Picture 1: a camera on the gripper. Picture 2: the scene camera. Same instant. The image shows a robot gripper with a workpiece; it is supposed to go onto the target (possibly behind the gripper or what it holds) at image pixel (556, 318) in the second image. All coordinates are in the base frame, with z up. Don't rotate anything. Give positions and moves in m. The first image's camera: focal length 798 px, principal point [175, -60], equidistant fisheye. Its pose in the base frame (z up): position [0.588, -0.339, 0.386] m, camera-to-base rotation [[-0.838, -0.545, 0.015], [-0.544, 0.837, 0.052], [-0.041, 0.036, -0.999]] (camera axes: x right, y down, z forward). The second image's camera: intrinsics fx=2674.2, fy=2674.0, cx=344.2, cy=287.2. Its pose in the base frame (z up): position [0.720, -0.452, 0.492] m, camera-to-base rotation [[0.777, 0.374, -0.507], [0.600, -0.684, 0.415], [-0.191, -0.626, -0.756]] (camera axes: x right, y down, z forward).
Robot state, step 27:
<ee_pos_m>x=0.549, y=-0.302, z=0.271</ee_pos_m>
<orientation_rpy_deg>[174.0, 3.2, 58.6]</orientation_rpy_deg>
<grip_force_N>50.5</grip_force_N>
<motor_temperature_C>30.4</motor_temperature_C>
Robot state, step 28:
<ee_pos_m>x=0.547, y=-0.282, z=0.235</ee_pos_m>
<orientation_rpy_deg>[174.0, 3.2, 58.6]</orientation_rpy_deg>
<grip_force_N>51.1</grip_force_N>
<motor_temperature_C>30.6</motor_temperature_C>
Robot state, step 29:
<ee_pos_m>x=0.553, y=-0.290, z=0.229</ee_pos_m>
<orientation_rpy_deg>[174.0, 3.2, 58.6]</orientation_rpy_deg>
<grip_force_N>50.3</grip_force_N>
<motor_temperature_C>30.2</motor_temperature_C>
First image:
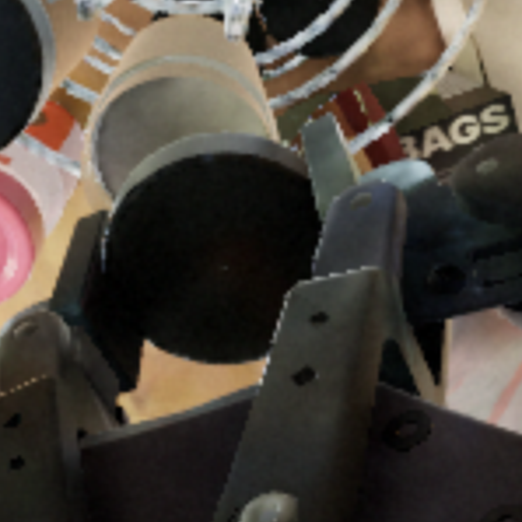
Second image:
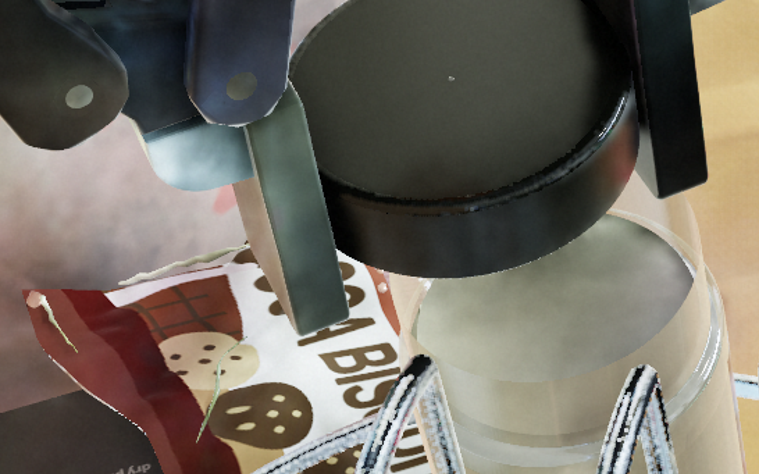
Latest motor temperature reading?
30.2 C
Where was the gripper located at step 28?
x=0.547, y=-0.282, z=0.235
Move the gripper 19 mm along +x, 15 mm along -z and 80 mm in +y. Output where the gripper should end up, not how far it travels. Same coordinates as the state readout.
x=0.572, y=-0.210, z=0.214
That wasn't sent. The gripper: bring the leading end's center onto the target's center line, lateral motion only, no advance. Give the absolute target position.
x=0.567, y=-0.294, z=0.229
